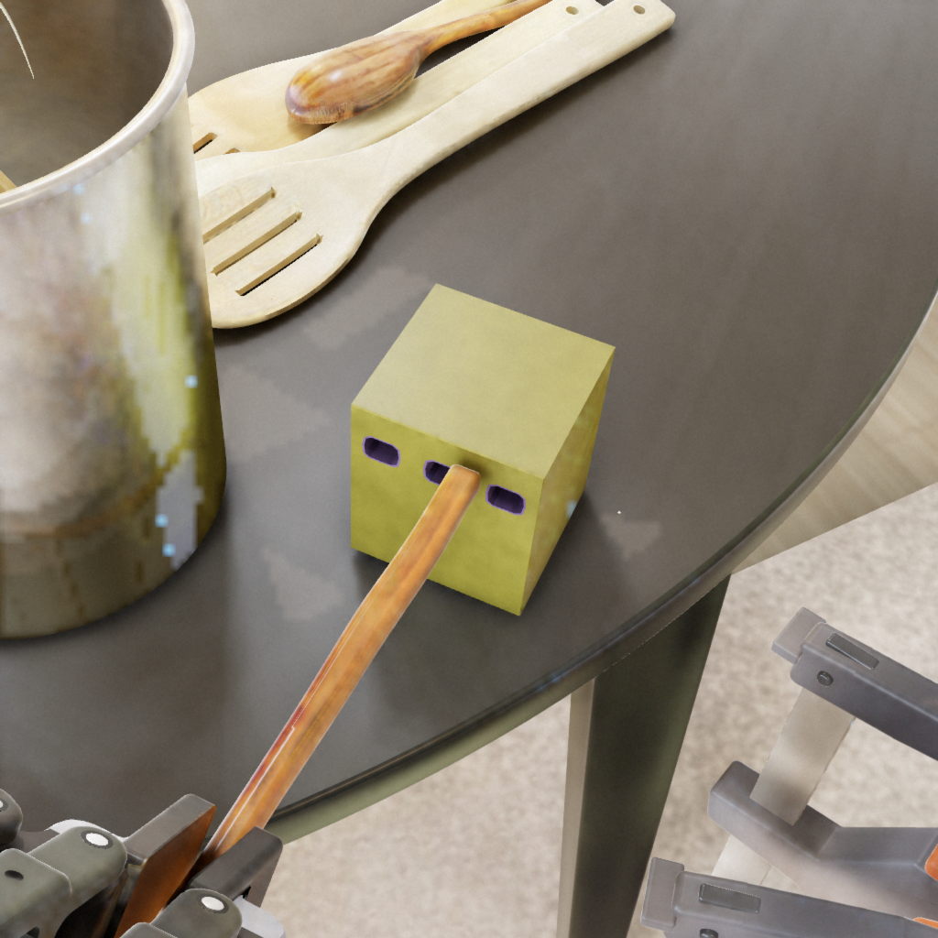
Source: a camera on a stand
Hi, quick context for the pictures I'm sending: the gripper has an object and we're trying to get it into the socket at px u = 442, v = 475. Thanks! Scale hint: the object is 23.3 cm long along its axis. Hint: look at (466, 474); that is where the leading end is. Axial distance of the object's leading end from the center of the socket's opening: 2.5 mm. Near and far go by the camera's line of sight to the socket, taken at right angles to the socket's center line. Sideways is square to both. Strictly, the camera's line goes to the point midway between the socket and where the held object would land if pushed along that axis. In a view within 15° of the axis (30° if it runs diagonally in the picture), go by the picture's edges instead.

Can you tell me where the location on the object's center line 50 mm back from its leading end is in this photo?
(390, 597)
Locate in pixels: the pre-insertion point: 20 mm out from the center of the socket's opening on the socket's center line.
(412, 525)
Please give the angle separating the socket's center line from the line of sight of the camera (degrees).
53.3 degrees
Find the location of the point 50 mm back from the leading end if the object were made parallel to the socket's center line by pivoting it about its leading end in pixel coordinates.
(387, 609)
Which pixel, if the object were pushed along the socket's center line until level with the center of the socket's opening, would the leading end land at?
(470, 468)
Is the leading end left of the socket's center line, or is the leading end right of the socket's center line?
Right
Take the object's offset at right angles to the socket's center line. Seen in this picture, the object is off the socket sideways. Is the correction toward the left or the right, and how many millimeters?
Toward the left, 5.7 mm
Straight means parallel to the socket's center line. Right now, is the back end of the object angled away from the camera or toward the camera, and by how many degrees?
Toward the camera, 5.9 degrees
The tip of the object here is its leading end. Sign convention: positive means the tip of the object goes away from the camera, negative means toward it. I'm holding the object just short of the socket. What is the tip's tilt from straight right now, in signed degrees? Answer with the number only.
5.9
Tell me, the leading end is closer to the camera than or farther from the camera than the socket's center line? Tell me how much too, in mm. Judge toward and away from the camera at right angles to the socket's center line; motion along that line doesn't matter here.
Closer, 9.5 mm
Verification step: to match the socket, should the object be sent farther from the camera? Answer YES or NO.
YES
